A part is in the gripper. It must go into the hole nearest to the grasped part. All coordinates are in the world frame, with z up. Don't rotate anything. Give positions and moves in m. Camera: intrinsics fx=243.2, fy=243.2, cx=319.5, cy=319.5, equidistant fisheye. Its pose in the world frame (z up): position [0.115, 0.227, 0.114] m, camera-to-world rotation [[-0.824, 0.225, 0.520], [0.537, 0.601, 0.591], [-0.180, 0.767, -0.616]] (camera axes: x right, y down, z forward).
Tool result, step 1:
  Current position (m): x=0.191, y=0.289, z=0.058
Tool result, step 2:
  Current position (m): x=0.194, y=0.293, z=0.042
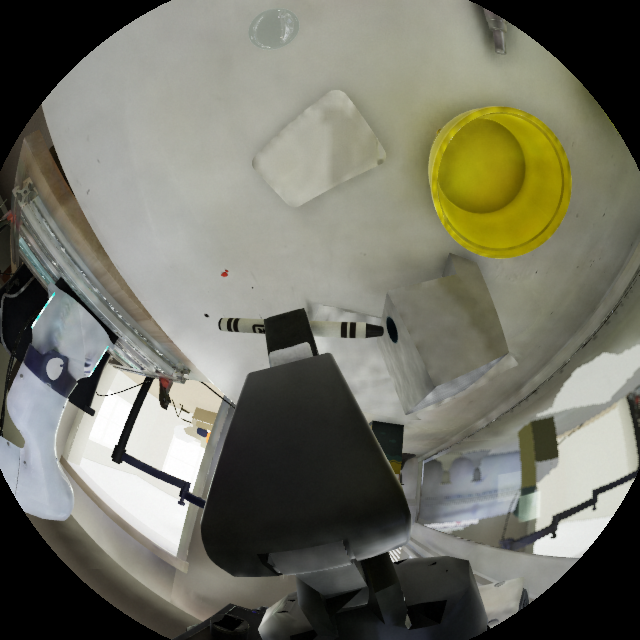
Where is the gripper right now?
x=0.194, y=0.293, z=0.042
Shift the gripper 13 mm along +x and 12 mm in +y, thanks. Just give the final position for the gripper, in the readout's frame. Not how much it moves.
x=0.207, y=0.305, z=0.042
